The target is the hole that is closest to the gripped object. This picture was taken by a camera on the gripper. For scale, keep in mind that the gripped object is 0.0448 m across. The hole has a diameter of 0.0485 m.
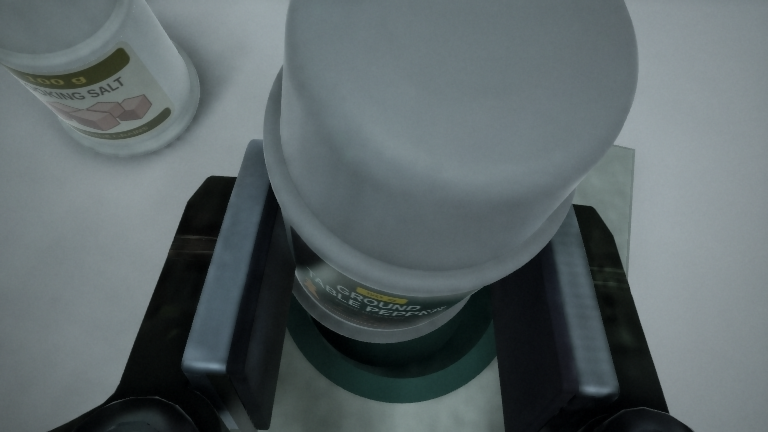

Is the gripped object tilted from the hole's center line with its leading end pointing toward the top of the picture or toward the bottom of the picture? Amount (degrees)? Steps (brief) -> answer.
Leading end at (382, 237)
50 mm back along its center line: (426, 128)
If it were straight, that would be at (435, 164)
The difference has a component of 35.4 px toward the top of the picture
At about 8.11 px/mm, that's 35.4 / 8.11 = 4.4 mm
Its back end leans asin(4.4 / 50) = 5° that way, so its leading end points toward the bottom of the picture
Answer: Down, 5°
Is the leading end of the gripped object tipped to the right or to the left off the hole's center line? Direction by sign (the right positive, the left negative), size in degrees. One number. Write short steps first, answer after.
Leading end at (382, 237)
50 mm back along its center line: (426, 128)
If it were straight, that would be at (435, 164)
The difference has a component of 7.9 px to the left
At about 8.41 px/mm, that's 7.9 / 8.41 = 0.9 mm
Its back end leans asin(0.9 / 50) = 1° that way, so its leading end points to the right
Answer: 1
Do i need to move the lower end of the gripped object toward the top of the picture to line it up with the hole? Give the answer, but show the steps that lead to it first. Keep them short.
Leading end at (382, 237), hole at (402, 270)
Gap along the axis ≈ 9.7 mm
Pushed straight in, it lands at (377, 243)
Its miss has a component of 26.3 px toward the top of the picture
Scale that way ≈ 4.21 px/mm
Offset = 26.3 / 4.21 = 6.2 mm
Answer: No
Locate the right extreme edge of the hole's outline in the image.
(501, 271)
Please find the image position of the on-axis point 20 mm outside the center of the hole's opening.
(419, 260)
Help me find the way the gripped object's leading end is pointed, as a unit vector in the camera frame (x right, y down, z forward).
[-0.11, 0.30, 0.95]
